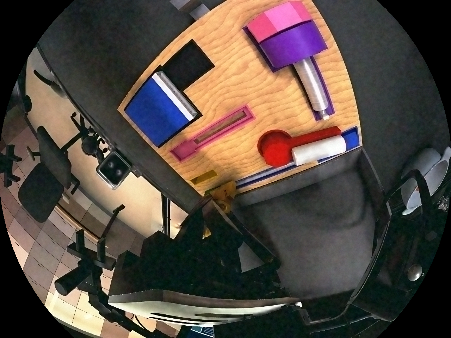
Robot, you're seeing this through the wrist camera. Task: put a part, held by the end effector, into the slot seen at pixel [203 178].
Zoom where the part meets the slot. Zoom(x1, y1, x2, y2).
zoom(190, 150, 300, 260)
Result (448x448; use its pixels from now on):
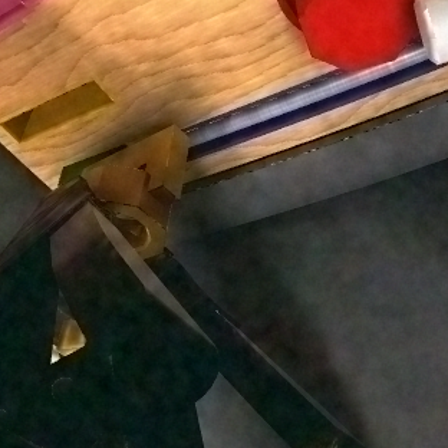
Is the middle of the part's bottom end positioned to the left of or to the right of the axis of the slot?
Right
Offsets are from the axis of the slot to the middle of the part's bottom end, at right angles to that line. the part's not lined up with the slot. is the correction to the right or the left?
to the left
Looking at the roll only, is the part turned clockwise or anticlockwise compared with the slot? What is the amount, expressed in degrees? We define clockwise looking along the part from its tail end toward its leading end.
Anticlockwise, 5.9°
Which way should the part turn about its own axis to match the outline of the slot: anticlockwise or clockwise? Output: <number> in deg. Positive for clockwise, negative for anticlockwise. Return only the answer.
5.9
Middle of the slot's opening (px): (54, 114)
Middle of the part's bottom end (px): (134, 154)
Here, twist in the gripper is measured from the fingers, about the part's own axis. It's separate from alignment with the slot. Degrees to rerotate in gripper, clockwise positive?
+4.9°
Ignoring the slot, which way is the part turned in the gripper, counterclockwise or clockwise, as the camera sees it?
It's turned counterclockwise in the gripper.
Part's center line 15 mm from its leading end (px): (124, 194)
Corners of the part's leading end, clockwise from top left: (82, 168), (174, 123), (191, 138), (98, 181)
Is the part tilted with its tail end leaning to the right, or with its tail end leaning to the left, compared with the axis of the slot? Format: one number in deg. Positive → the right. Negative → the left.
-1.0
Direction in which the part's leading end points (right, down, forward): [0.17, -0.64, 0.75]
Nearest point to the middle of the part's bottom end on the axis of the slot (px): (45, 137)
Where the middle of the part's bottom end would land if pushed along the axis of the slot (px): (139, 130)
